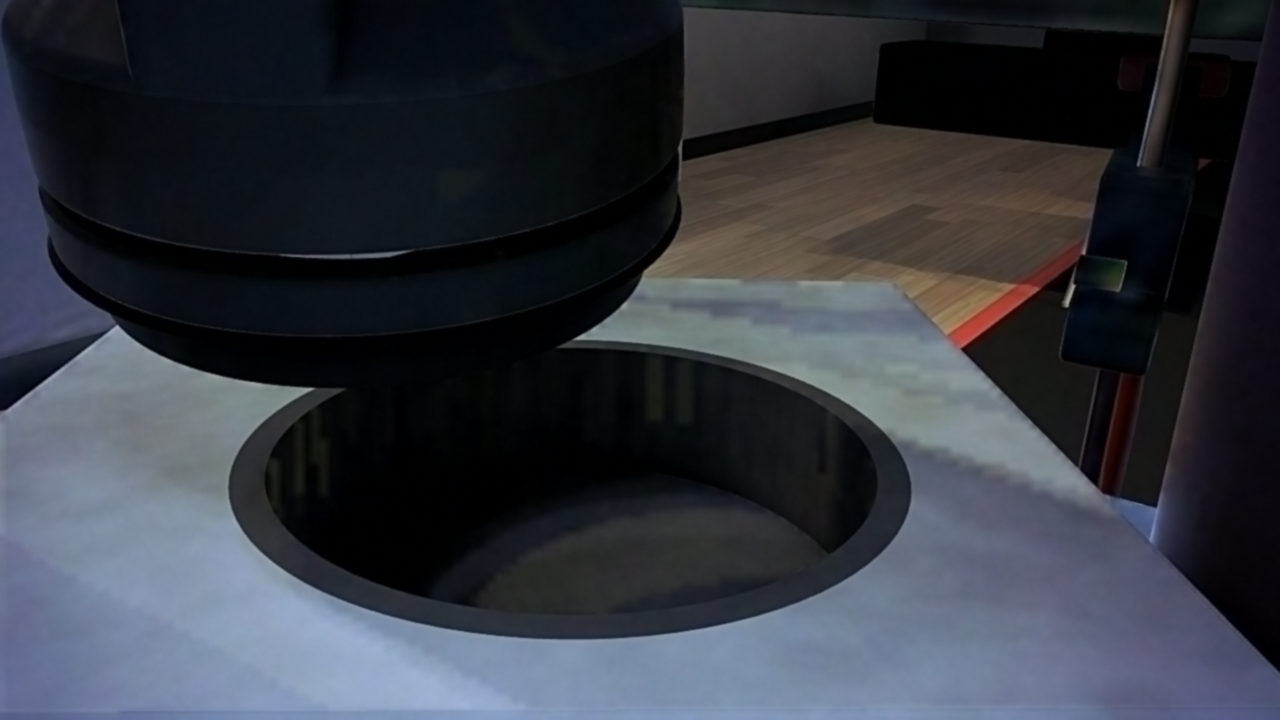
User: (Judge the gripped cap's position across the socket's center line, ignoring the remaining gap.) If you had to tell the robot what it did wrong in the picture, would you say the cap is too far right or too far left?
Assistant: I'd say it's too far left.
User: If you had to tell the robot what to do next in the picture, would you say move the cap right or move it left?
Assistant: I'd say move it right.
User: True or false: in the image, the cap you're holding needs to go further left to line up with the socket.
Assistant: False
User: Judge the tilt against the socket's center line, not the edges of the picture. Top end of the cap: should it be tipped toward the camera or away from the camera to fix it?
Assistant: away
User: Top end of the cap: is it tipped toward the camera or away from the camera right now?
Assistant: toward
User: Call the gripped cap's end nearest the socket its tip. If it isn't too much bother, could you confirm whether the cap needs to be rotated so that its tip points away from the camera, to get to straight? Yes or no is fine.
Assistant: No
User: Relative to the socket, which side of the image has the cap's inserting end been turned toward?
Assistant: Right
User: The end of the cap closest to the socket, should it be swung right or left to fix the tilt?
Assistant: It should be swung left.
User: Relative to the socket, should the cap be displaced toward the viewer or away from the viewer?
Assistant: Toward the viewer
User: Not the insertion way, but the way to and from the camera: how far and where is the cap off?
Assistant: 10.9 mm too far from the camera
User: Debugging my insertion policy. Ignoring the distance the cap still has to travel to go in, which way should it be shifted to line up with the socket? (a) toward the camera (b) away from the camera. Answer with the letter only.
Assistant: a
